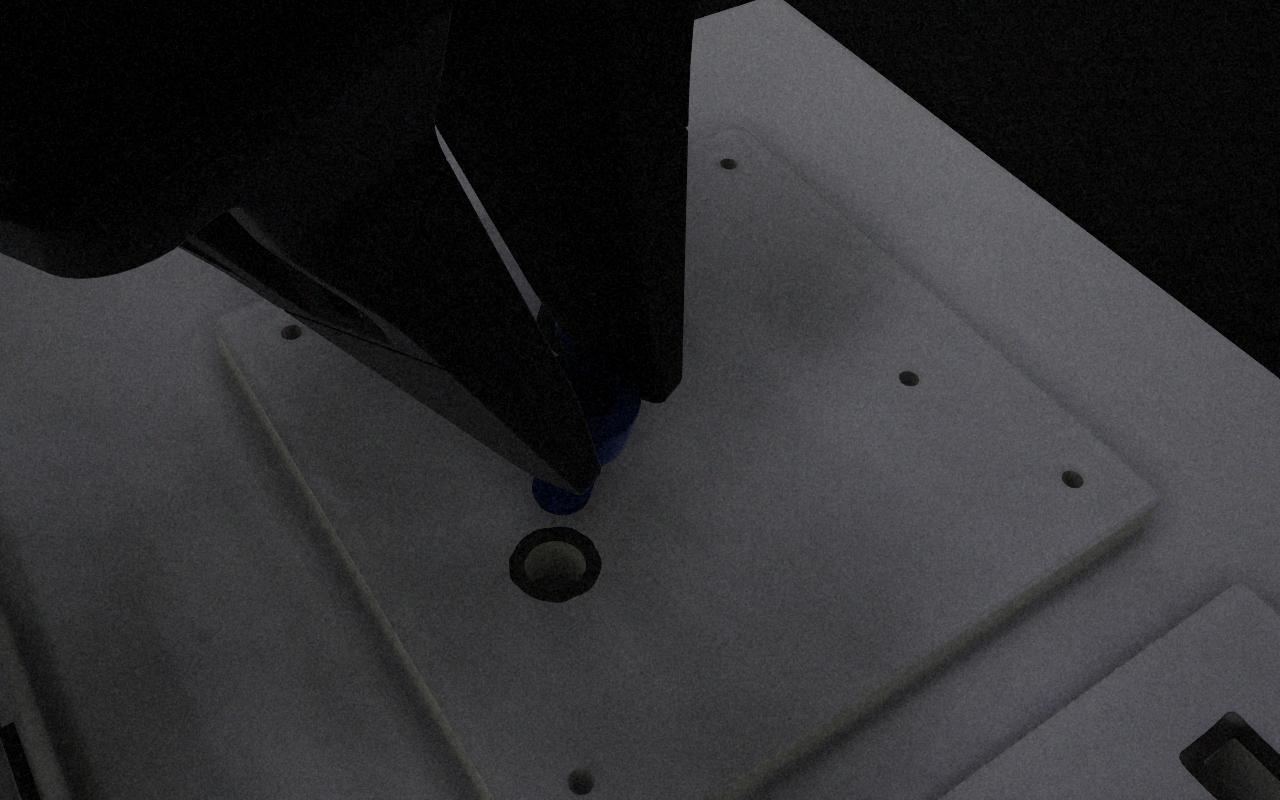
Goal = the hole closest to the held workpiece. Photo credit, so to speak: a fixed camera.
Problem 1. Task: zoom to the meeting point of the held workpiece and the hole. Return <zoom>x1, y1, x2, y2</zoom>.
<zoom>390, 310, 750, 670</zoom>
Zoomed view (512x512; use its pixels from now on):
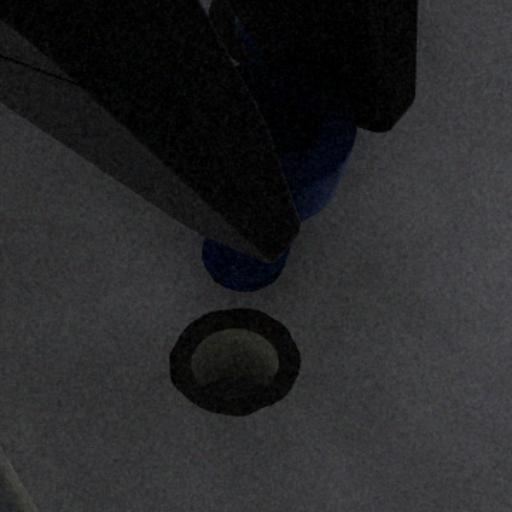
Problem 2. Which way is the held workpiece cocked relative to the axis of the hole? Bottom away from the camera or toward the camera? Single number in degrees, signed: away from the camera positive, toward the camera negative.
+11.9
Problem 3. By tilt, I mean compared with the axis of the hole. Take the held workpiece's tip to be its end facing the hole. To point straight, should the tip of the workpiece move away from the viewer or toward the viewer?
toward
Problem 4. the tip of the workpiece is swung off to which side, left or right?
left
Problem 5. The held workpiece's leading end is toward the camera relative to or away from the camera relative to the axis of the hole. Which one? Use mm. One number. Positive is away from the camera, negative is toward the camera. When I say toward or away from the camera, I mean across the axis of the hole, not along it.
+6.5
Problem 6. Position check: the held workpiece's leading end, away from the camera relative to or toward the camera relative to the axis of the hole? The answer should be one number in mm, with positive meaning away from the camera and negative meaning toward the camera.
+6.5
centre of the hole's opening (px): (235,360)
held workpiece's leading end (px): (243,255)
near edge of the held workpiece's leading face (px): (242,294)
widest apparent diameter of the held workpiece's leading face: 84 px
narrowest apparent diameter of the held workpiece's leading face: 75 px
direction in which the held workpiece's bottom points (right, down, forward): [-0.17, 0.48, 0.86]
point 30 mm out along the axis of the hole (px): (236,171)
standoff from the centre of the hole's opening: 8.9 mm
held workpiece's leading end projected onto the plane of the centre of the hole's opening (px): (242,306)
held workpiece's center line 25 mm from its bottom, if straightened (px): (246,85)
